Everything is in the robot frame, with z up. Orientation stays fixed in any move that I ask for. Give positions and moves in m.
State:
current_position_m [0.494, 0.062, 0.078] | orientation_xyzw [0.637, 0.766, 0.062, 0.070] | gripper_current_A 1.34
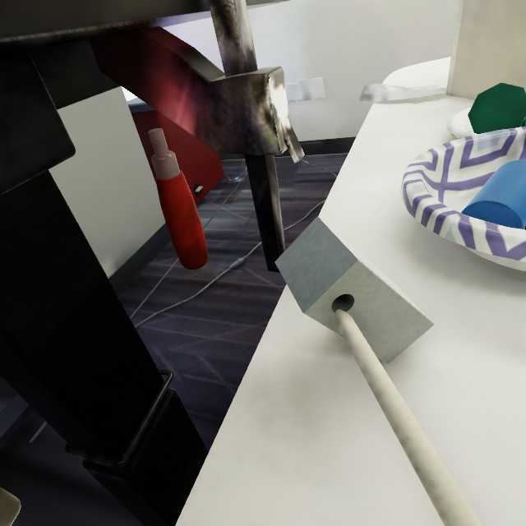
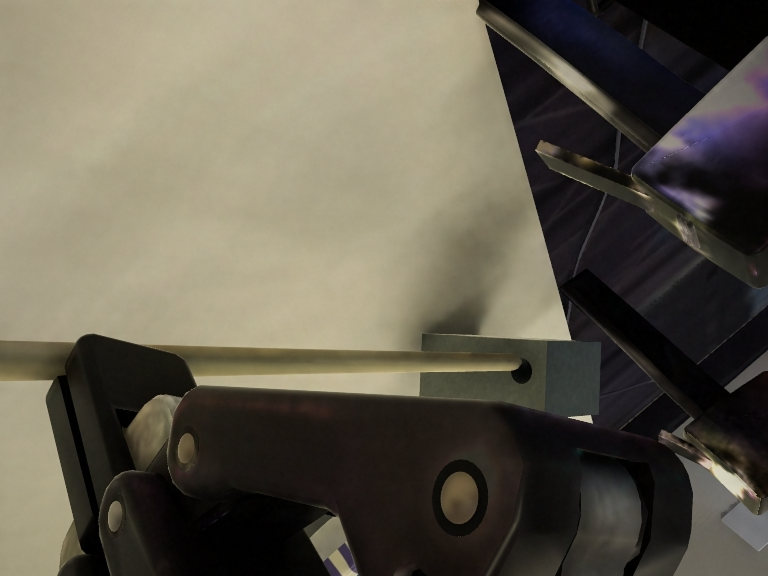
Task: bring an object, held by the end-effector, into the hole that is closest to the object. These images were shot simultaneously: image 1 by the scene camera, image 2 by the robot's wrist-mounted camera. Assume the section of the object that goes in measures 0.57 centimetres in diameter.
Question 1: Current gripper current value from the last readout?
1.34 A
